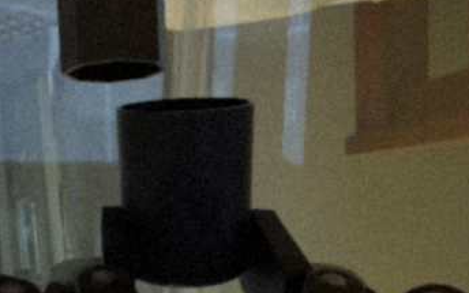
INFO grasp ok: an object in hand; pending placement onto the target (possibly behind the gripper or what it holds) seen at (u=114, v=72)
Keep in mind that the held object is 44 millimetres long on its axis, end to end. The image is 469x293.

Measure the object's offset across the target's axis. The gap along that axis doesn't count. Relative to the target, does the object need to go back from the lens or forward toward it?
Back from the lens, 10.5 mm.

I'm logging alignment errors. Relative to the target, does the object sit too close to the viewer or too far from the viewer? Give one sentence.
It sits too close to the viewer.

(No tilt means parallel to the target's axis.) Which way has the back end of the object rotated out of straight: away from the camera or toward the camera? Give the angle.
Away from the camera, 14.5°

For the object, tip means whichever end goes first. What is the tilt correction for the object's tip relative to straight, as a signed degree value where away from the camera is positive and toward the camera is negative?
+14.5°

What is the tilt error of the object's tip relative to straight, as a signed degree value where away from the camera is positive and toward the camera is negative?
-14.5°

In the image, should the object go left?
Yes

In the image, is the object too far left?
No

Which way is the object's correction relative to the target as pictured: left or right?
Left
